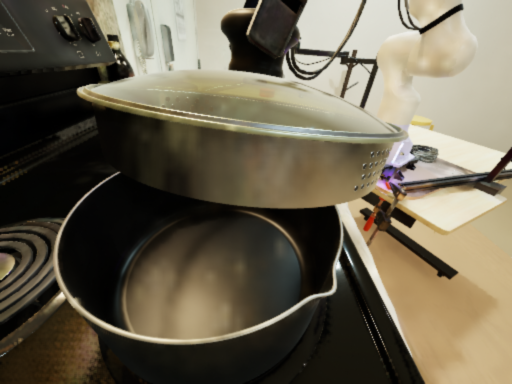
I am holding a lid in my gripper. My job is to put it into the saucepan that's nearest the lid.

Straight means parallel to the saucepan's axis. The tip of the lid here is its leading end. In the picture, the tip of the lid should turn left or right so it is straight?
right
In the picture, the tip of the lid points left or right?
left
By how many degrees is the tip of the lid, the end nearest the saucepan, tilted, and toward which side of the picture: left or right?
4° to the left
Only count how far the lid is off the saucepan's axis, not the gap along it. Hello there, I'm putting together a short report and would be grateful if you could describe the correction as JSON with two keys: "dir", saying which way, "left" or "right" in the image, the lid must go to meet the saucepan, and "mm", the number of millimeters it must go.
{"dir": "left", "mm": 26.8}
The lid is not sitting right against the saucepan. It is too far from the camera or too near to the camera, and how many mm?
Too far from the camera, by 22.7 mm.
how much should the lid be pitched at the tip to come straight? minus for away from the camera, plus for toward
-8°
